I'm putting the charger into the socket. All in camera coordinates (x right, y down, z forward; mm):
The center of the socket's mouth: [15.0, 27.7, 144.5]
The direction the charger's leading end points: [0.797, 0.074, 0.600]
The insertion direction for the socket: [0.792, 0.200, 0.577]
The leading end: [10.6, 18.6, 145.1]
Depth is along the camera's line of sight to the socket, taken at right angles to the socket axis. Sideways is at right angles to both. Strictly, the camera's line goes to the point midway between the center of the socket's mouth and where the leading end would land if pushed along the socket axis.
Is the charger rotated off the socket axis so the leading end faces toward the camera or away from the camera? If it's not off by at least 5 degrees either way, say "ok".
ok
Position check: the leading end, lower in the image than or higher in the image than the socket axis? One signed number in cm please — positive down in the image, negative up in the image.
-0.8
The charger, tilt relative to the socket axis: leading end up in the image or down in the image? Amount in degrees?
up, 7 degrees
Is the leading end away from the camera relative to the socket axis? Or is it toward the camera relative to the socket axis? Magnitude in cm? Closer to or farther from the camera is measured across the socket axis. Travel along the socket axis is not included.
away, 0.3 cm
